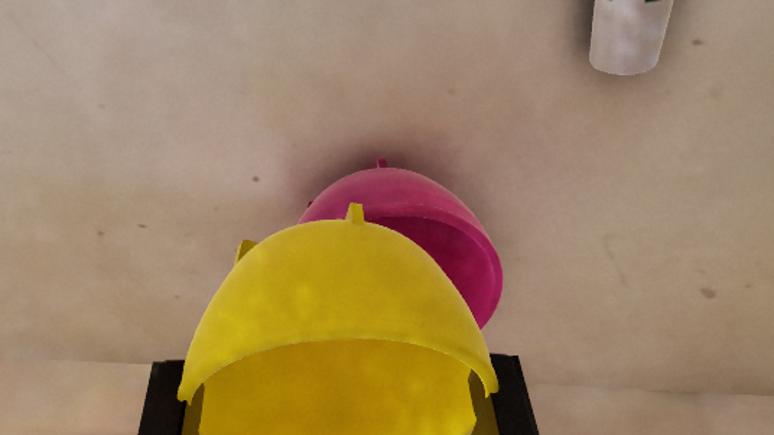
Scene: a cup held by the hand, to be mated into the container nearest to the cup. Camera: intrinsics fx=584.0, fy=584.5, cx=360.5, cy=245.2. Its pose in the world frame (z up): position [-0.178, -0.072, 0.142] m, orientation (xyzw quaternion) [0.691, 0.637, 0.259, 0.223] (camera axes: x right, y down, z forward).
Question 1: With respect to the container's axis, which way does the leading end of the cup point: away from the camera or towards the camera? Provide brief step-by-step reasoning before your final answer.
Leading end at [334, 270]
30 mm back along its center line: [339, 394]
If it were straight, that would be at [340, 380]
The difference has a component of 16.3 px away from the camera
At about 3.28 px/mm, that's 16.3 / 3.28 = 5.0 mm
Its tail end leans asin(5.0 / 30) = 10° that way, so its leading end points towards the camera
Answer: towards

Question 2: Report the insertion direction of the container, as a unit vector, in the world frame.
[0.00, 0.00, -1.00]

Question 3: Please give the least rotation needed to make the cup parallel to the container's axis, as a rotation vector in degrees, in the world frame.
[-1, -10, 0]

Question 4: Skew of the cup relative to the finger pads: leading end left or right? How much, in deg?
0 degrees

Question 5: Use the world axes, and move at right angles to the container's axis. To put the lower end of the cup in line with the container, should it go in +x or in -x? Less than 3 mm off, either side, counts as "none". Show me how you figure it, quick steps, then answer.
Move right ≈ 12.8 mm, along [-0.03, 1.00, 0.00]
Move away from the camera ≈ 21.3 mm, along [1.00, 0.03, 0.00]
x: 12.8 × -0.03 + 21.3 × 1.0 = 20.9 mm
Answer: +x

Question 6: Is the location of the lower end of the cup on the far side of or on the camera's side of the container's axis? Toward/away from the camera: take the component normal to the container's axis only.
camera's side

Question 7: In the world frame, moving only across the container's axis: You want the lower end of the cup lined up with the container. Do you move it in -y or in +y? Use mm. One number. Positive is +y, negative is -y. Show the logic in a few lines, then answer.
Move right ≈ 12.8 mm, along [-0.03, 1.00, 0.00]
Move away from the camera ≈ 21.3 mm, along [1.00, 0.03, 0.00]
y: 12.8 × 1.0 + 21.3 × 0.03 = 13.4 mm
Answer: 13.4
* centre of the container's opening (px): [391, 299]
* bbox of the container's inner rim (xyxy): [285, 216, 495, 366]
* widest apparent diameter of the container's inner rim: 210 px
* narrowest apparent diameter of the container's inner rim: 148 px
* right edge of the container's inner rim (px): [495, 288]
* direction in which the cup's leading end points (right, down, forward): [-0.06, -0.76, 0.65]
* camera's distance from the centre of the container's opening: 15.3 cm
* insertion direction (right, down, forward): [-0.07, -0.64, 0.77]
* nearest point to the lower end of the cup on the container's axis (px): [395, 328]
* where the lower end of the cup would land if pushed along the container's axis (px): [332, 242]
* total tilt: 10 degrees
